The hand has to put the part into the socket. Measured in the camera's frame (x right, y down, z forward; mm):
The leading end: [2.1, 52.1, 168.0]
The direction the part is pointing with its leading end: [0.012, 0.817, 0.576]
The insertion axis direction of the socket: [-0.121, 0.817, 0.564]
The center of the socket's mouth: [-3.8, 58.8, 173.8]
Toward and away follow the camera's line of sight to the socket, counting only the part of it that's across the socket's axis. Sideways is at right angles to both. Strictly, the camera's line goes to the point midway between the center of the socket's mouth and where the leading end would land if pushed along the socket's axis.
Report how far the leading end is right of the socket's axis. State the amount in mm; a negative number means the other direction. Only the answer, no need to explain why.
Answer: 5
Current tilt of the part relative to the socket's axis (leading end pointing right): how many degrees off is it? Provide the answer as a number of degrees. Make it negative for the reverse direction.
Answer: 7.5
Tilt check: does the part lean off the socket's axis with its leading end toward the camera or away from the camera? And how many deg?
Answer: away, 1.7 deg
